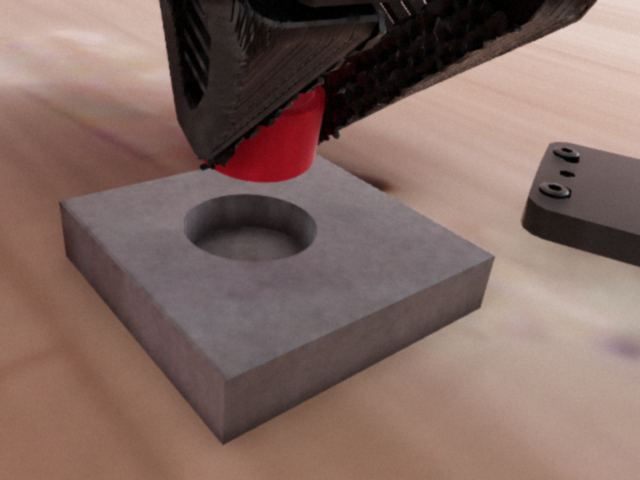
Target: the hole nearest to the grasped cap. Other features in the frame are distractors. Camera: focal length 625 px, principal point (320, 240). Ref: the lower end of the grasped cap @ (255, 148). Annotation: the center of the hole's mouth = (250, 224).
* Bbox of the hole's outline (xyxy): [182, 194, 317, 261]
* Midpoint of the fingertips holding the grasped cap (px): (251, 131)
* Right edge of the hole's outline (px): (317, 228)
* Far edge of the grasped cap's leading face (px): (257, 118)
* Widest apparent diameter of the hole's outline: 135 px
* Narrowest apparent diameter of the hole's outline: 67 px
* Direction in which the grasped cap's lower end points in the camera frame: [-0.17, 0.76, 0.63]
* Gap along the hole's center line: 23.1 mm
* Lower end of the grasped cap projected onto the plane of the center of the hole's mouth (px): (251, 223)
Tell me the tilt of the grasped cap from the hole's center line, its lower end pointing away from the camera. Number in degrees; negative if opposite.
9.0
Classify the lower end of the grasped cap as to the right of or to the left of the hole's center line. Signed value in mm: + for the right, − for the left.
0.2
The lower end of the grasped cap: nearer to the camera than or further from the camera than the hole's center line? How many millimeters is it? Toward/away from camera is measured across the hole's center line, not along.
Further, 0.6 mm
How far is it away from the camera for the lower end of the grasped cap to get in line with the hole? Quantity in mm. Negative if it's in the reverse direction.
-0.6
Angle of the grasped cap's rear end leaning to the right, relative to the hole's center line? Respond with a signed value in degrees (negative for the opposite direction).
3.3
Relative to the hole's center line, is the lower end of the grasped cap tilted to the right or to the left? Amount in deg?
Left, 3.3°
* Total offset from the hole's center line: 0.6 mm
